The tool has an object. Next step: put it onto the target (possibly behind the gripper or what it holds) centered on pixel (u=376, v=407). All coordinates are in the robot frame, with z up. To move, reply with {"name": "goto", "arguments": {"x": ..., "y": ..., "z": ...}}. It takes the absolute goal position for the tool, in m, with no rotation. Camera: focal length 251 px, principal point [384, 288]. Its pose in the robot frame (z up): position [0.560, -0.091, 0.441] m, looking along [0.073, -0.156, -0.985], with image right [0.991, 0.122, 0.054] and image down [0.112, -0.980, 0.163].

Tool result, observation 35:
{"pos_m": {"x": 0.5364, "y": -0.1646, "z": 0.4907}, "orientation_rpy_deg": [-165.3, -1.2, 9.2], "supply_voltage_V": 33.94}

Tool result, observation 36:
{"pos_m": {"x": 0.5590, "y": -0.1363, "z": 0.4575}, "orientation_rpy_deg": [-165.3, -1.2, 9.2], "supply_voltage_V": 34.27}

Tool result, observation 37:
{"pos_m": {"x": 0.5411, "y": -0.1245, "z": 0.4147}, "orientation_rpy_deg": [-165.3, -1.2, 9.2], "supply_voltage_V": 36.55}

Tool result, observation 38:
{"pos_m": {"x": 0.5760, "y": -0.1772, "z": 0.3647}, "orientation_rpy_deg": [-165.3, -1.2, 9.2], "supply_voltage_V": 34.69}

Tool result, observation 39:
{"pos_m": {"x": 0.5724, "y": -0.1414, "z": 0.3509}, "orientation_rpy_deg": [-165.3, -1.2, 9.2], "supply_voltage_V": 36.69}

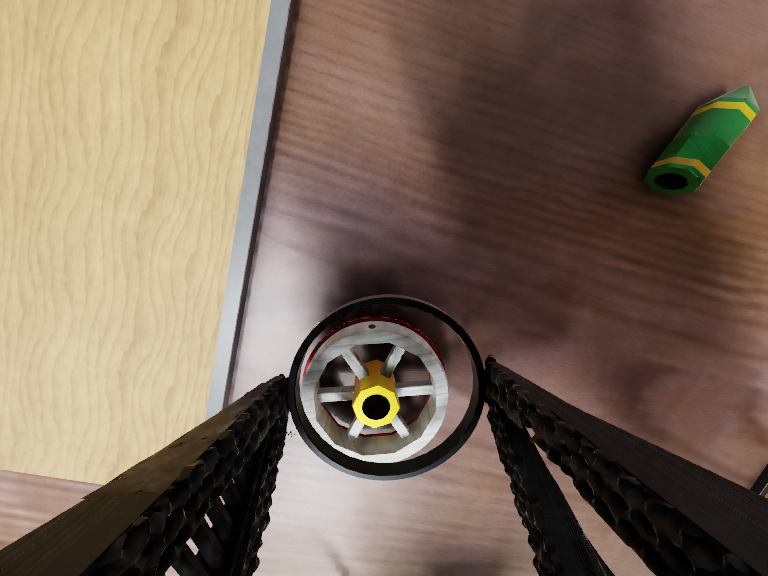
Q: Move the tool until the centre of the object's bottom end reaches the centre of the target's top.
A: {"name": "goto", "arguments": {"x": 0.5700, "y": -0.1556, "z": 0.3440}}
